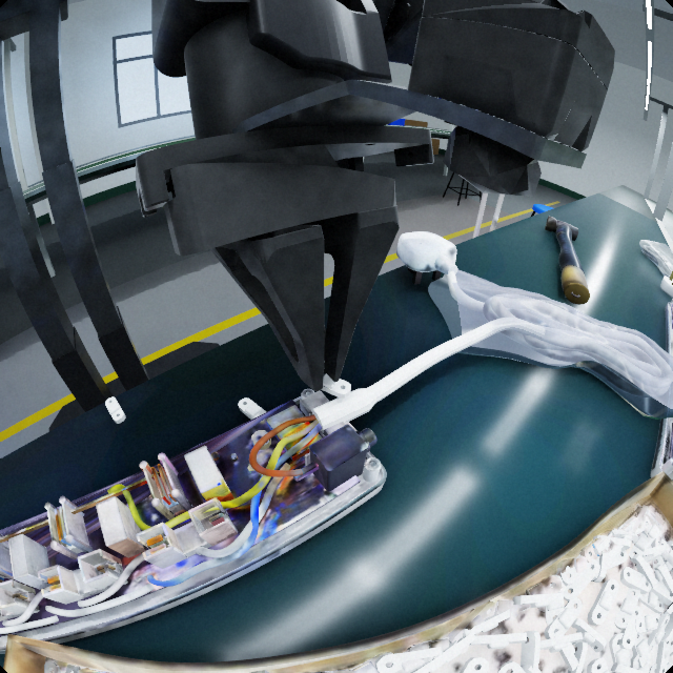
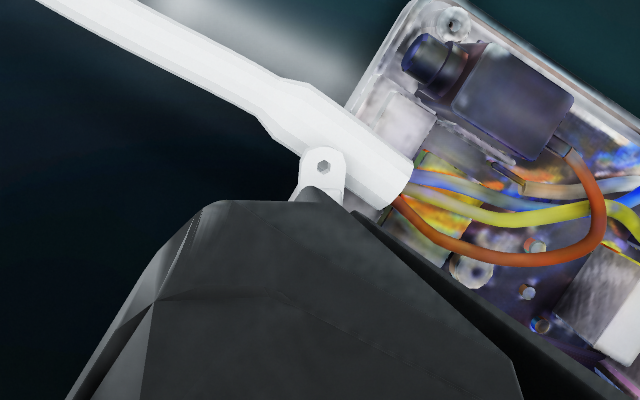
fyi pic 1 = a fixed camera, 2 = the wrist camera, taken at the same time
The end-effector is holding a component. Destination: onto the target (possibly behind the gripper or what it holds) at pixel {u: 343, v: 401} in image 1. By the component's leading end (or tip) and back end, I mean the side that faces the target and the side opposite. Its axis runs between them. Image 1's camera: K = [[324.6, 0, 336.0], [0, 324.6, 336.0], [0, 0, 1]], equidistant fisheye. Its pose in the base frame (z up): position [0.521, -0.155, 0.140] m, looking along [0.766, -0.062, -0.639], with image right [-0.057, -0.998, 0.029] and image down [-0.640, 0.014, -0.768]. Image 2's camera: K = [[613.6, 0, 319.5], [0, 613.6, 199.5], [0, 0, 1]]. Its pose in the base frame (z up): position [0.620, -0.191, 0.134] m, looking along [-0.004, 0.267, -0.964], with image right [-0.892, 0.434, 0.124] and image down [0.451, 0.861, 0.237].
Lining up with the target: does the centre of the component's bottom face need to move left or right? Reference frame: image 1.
right

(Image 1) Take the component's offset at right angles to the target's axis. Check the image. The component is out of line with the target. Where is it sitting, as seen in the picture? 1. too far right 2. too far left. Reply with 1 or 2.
2

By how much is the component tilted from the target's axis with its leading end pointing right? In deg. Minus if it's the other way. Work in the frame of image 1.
-1

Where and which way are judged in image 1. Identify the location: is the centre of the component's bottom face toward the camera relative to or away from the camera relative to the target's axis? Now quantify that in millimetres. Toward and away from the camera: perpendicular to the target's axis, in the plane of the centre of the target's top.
away, 8 mm

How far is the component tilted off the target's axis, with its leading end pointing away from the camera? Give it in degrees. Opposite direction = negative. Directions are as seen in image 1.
+2

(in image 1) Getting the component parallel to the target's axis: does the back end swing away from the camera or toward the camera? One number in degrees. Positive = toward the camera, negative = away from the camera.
-2
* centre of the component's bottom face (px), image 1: (329,385)
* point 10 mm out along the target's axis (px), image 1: (344,387)
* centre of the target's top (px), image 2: (343,149)
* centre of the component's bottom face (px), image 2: (317,202)
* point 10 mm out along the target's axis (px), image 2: (353,159)
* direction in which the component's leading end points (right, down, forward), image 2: [-0.15, -0.22, 0.97]
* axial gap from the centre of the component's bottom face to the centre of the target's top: 2 mm
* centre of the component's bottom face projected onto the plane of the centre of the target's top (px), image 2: (316,200)
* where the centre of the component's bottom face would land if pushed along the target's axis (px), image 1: (328,387)
